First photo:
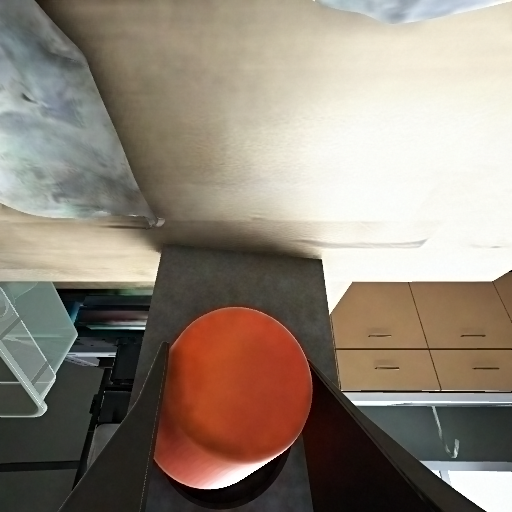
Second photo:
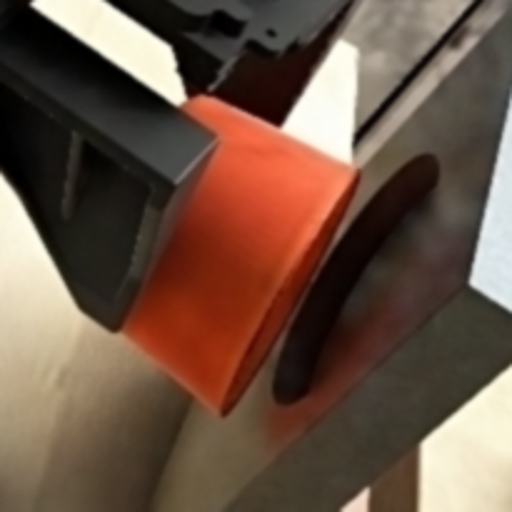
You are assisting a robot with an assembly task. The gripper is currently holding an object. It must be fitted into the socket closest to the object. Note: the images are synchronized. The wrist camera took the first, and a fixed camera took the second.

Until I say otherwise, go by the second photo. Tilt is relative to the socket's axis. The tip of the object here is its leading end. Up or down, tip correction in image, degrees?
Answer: Down 3.0°
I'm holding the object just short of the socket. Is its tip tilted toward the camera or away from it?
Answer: Toward the camera.
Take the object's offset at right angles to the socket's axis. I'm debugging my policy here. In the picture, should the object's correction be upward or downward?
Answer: Upward
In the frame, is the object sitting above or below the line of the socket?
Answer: Below
